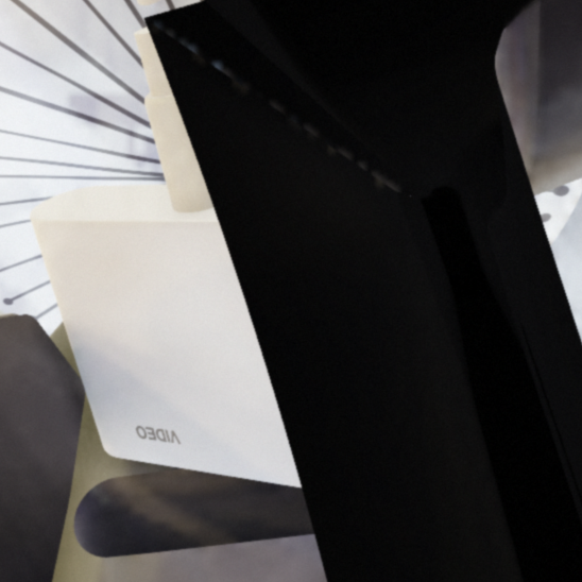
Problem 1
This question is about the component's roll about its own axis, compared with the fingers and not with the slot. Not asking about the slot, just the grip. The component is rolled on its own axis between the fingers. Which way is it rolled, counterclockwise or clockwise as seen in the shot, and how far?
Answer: Clockwise, 23°
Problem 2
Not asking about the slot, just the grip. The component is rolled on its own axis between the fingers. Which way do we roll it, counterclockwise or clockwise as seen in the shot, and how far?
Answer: Counterclockwise, 23°
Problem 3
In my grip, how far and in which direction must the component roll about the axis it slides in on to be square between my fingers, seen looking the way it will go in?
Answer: 23° counterclockwise
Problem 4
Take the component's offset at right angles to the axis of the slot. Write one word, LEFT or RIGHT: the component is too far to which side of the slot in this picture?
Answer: RIGHT
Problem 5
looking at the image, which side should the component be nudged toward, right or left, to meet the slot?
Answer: left
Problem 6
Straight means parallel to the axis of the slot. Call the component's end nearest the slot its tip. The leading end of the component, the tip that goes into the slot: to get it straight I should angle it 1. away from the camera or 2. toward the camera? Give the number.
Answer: 1
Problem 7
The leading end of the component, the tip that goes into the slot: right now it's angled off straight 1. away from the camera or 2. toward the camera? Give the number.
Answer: 2
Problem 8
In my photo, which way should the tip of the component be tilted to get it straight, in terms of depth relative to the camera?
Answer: Away from the camera
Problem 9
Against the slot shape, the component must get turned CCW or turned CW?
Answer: CCW
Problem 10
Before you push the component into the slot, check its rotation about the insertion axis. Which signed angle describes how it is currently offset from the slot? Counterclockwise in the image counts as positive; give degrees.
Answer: -27°
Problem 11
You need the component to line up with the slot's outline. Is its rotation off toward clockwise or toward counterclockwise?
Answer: It's off toward clockwise.
